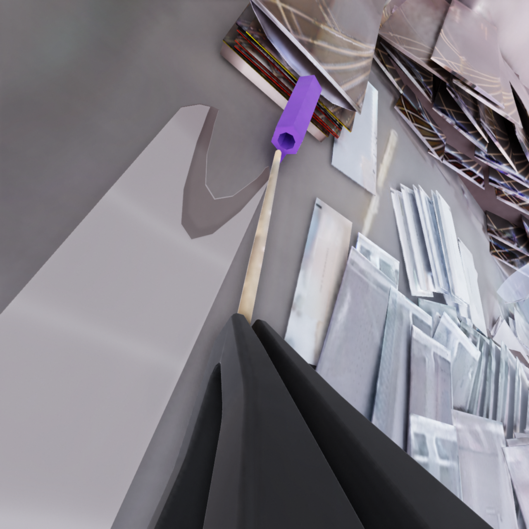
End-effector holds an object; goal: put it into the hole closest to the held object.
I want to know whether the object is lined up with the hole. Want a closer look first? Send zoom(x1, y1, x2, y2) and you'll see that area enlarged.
zoom(240, 110, 340, 210)
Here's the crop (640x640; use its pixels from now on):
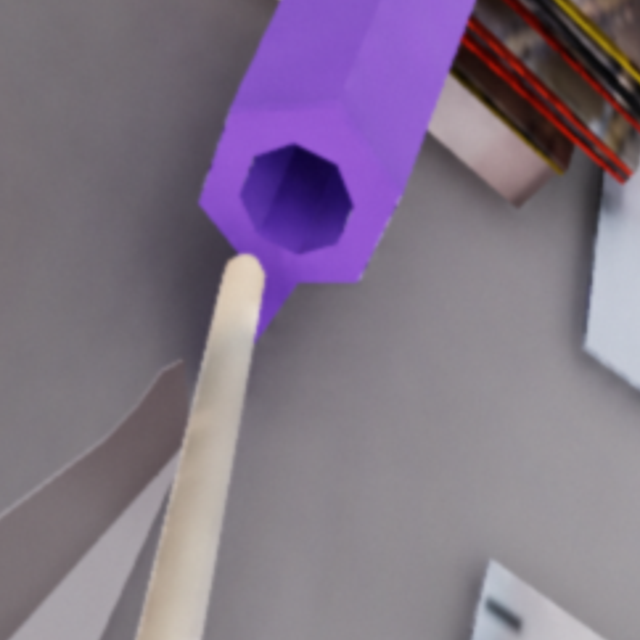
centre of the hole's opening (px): (296, 201)
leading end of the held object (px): (246, 265)
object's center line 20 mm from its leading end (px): (206, 458)
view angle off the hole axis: 37.8°
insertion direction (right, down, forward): [0.31, -0.86, 0.40]
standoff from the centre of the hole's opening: 2.7 mm
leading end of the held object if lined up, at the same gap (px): (286, 224)
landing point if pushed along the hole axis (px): (256, 242)
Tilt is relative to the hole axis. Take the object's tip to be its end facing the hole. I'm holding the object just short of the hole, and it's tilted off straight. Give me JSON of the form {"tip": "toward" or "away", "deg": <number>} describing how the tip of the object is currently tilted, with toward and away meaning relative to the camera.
{"tip": "away", "deg": 2.4}
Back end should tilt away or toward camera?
away
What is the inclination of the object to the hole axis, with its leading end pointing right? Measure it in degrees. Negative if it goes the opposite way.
-8.0
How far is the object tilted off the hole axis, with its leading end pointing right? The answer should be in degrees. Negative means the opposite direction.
-8.0
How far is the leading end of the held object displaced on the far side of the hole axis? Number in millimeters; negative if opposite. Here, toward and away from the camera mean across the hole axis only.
+4.8
